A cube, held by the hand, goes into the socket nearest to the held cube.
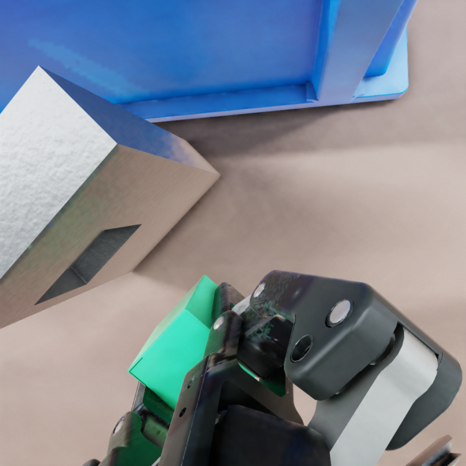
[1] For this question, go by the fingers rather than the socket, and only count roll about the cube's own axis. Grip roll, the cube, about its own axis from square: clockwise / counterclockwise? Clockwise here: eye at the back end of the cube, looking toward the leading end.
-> Counterclockwise
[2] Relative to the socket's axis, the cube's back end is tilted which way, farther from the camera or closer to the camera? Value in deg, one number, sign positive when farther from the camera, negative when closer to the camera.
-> 6
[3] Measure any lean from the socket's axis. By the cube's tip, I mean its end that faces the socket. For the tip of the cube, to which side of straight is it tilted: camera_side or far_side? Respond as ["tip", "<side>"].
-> ["tip", "camera_side"]
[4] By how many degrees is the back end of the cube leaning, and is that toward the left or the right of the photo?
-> 5°, toward the right.
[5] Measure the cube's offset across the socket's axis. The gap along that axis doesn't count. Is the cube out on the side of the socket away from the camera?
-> Yes
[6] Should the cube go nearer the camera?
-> Yes
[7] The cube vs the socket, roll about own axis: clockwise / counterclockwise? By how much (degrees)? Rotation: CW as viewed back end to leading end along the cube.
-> Counterclockwise, 6°
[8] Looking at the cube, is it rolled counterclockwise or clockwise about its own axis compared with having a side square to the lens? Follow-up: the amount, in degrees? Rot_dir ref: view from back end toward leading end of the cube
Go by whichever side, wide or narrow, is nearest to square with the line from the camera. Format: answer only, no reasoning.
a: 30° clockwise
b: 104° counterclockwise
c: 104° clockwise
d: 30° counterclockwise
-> d
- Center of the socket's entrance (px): (93, 260)
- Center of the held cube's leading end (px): (168, 319)
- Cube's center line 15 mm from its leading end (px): (196, 343)
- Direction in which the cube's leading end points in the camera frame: [-0.75, -0.66, -0.07]
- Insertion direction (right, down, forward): [-0.71, -0.70, 0.05]
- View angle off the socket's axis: 77°
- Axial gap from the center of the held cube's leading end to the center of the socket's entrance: 3.71 cm
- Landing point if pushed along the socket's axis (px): (103, 253)
